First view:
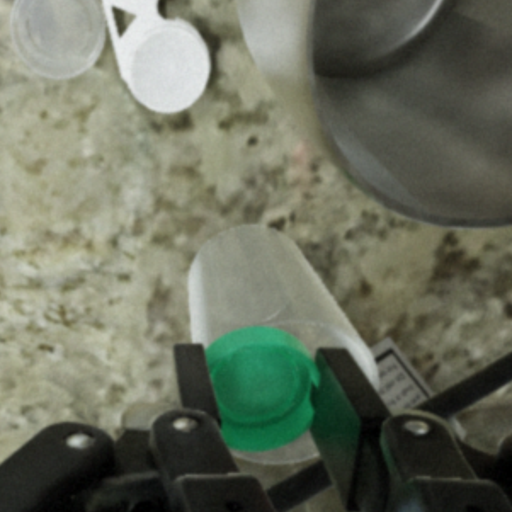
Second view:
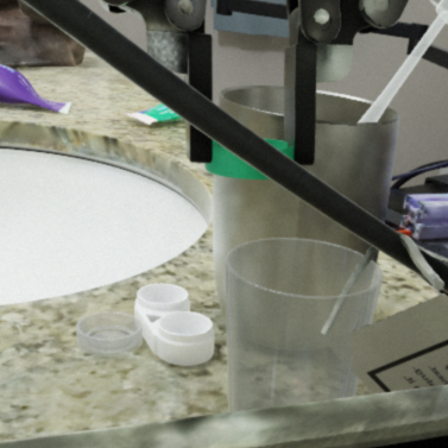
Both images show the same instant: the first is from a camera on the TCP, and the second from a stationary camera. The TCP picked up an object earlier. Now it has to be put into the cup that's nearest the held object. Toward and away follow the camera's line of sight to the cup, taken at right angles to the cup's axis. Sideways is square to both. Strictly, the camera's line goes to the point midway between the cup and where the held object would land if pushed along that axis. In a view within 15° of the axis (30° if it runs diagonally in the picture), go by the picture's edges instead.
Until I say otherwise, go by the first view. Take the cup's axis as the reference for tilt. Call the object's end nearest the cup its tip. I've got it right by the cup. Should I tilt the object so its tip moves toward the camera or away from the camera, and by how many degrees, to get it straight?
Tip toward the camera, 5°
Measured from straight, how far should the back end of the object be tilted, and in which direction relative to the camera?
5°, away from the camera
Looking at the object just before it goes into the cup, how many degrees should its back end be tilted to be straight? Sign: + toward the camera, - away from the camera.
-5°
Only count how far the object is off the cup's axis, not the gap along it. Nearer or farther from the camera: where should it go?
farther
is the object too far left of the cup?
yes
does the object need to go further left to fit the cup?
no
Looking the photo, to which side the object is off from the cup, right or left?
Left
